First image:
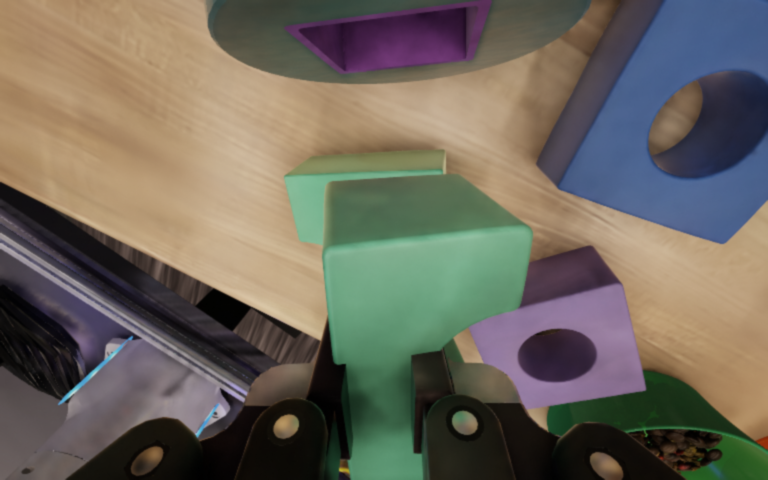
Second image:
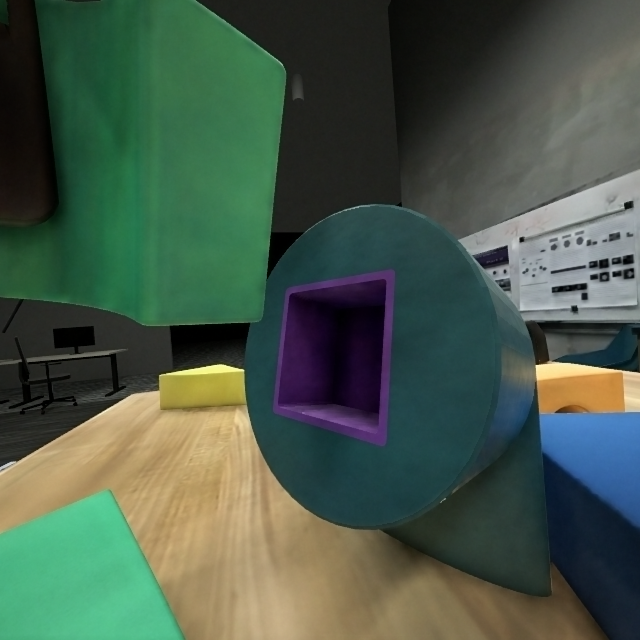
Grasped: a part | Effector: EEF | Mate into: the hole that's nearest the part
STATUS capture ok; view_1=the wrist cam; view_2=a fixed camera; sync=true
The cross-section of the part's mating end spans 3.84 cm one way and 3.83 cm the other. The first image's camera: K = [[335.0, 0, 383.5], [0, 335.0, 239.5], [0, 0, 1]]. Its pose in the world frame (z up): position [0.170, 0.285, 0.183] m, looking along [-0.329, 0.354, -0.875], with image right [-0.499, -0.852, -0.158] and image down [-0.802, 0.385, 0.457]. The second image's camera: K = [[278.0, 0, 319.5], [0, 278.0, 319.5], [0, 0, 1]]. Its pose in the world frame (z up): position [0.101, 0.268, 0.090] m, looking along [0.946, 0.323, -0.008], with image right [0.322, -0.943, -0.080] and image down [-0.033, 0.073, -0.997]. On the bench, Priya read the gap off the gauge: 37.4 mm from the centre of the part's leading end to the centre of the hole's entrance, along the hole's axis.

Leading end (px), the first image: [408, 196]
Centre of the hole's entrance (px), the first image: [395, 46]
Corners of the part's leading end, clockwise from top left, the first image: [324, 180], [461, 170], [536, 221], [318, 241]
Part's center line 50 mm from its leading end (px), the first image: [409, 366]
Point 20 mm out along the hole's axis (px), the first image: [398, 125]
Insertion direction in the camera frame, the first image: [-0.06, -0.97, -0.23]
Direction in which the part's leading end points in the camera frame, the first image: [-0.04, -0.90, -0.43]
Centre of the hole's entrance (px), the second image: [324, 350]
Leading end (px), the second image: [229, 211]
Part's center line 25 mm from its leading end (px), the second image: [65, 170]
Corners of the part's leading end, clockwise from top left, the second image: [201, 130], [296, 71], [268, 323], [192, 288]
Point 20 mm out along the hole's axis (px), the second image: [270, 342]
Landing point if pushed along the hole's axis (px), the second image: [342, 266]
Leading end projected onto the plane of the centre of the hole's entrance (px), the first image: [400, 2]
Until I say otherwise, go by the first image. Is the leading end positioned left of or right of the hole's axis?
Right
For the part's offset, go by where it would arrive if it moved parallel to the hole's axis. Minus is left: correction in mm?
-1.6 mm
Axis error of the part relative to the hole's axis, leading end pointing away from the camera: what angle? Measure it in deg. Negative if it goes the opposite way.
-12
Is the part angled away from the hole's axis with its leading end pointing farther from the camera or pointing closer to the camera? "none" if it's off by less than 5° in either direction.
Closer
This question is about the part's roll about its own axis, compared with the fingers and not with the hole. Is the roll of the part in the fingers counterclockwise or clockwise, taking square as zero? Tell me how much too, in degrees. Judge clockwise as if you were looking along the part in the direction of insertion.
Clockwise, 9°
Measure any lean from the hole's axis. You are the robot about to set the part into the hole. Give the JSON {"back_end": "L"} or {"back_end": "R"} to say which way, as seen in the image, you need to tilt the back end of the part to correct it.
{"back_end": "R"}
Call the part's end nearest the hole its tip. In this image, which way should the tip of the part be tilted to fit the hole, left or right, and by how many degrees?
Left, 2 degrees
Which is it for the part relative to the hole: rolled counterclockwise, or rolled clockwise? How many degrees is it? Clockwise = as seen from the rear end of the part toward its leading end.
Clockwise, 17°
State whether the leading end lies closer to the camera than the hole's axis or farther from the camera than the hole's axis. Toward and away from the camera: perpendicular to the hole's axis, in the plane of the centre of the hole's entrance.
Closer
